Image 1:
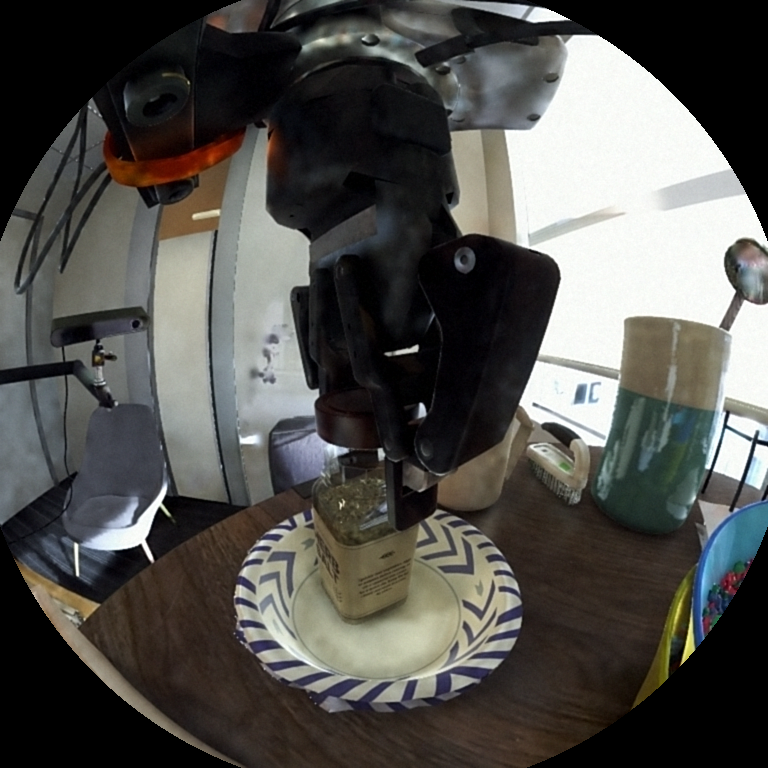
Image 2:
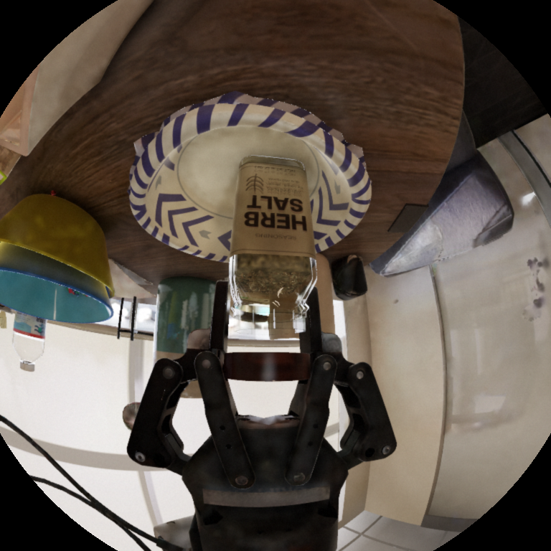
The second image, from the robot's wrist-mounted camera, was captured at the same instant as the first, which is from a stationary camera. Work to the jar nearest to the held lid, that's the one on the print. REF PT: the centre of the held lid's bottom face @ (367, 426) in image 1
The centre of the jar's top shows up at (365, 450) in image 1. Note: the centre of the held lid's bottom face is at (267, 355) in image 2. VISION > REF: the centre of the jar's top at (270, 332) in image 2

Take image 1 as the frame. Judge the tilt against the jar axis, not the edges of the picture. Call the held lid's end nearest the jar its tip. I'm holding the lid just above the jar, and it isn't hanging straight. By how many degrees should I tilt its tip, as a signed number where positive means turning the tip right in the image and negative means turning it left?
-3°
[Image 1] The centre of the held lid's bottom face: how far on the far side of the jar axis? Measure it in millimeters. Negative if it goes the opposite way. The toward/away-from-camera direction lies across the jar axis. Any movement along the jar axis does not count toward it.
-1.8
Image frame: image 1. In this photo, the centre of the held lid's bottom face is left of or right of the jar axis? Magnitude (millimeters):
0.5 mm right
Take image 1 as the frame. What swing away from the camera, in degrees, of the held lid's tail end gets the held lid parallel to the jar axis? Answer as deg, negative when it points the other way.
3
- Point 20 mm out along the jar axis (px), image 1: (366, 406)
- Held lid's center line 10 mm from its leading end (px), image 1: (366, 404)
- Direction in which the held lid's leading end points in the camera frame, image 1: [0.01, 0.97, 0.25]
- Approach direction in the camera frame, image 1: [-0.03, 0.98, 0.19]
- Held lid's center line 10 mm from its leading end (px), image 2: (266, 374)
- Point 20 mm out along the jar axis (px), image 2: (270, 370)
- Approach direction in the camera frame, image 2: [-0.02, -0.94, 0.34]
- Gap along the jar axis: 11.8 mm
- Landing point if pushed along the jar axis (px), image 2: (266, 331)
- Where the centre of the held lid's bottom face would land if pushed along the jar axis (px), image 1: (367, 451)
